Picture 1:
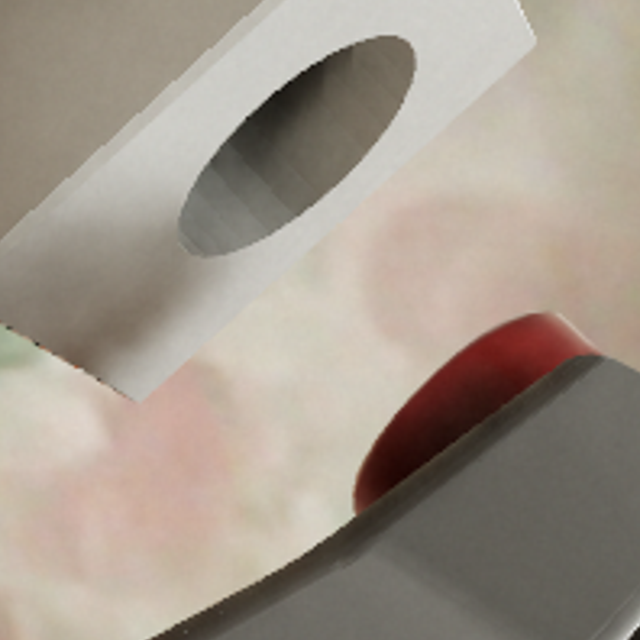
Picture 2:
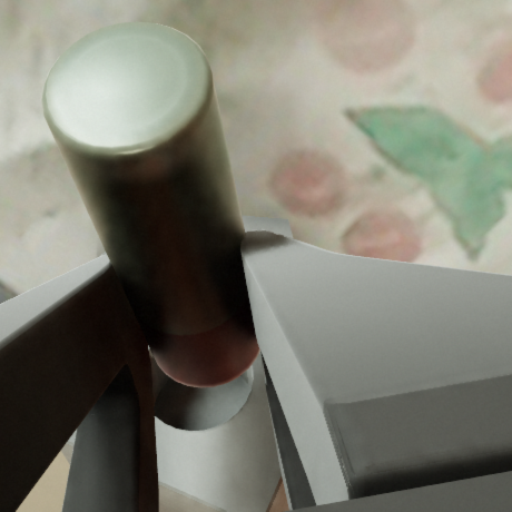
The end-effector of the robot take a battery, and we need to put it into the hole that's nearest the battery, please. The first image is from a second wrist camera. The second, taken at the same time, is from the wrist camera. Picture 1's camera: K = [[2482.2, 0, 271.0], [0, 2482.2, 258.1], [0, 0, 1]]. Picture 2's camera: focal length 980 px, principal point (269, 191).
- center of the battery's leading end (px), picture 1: (434, 392)
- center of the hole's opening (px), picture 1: (298, 149)
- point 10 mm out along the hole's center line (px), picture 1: (425, 288)
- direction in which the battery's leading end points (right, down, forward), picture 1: [-0.66, -0.66, 0.36]
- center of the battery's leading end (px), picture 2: (209, 339)
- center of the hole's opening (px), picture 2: (196, 375)
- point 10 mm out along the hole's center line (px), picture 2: (189, 345)
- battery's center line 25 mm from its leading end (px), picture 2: (175, 237)
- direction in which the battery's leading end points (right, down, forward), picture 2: [0.09, 0.54, 0.83]
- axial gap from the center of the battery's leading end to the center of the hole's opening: 14.2 mm
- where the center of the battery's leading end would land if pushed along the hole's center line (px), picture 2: (217, 383)
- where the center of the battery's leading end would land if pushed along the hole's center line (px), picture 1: (254, 190)
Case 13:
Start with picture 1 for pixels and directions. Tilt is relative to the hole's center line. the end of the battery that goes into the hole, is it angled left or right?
left
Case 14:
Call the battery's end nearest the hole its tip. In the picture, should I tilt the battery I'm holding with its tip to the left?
No
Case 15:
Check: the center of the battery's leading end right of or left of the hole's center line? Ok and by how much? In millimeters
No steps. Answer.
3.1 mm left
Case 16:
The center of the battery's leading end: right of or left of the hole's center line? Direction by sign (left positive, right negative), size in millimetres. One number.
3.1
